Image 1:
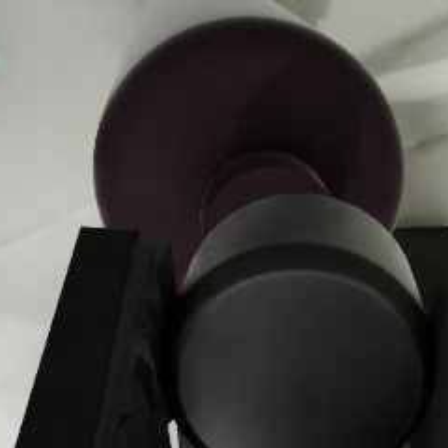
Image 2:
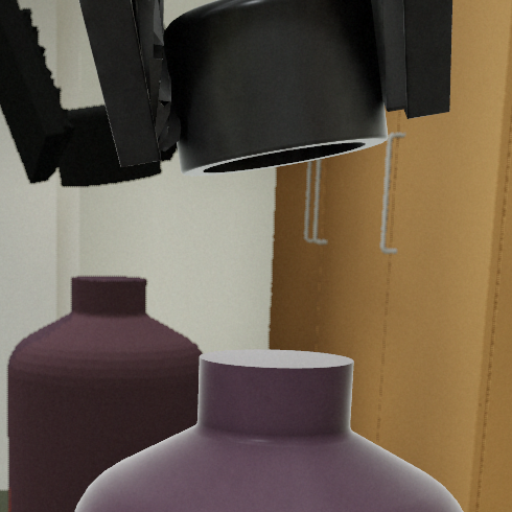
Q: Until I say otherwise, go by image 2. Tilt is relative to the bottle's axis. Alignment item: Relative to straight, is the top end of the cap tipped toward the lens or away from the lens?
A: The top end is tipped 2° away from the lens.
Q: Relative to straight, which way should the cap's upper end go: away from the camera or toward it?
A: Its upper end should go toward the camera.
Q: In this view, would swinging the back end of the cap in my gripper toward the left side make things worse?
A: Yes
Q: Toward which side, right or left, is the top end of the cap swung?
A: left
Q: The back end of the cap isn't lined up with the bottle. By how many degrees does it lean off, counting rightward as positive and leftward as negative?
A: -10°
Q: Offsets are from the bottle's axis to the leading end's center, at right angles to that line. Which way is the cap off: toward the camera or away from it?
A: Away from the camera, 2 mm.
